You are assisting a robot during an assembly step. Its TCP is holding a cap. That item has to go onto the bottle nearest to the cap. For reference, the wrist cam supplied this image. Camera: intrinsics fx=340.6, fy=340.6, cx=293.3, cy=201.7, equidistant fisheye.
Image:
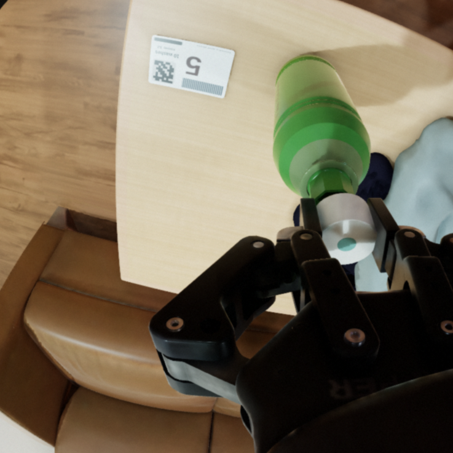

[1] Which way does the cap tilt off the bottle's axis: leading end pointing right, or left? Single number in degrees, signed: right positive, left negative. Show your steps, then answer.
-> Leading end at (340, 215)
20 mm back along its center line: (346, 243)
If it were straight, that would be at (346, 243)
The difference has a component of 0.0 px left
At about 2.14 px/mm, that's 0.0 / 2.14 = 0.0 mm
Its tail end leans asin(0.0 / 20) = 0° that way
=> 0
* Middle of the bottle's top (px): (333, 207)
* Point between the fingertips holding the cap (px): (339, 215)
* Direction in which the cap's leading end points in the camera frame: [-0.04, -0.62, 0.78]
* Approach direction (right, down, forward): [-0.03, -0.62, 0.79]
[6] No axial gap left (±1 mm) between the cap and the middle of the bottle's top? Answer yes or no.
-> No
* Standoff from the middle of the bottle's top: 5.5 mm
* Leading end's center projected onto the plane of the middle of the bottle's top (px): (339, 208)
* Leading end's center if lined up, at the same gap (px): (334, 214)
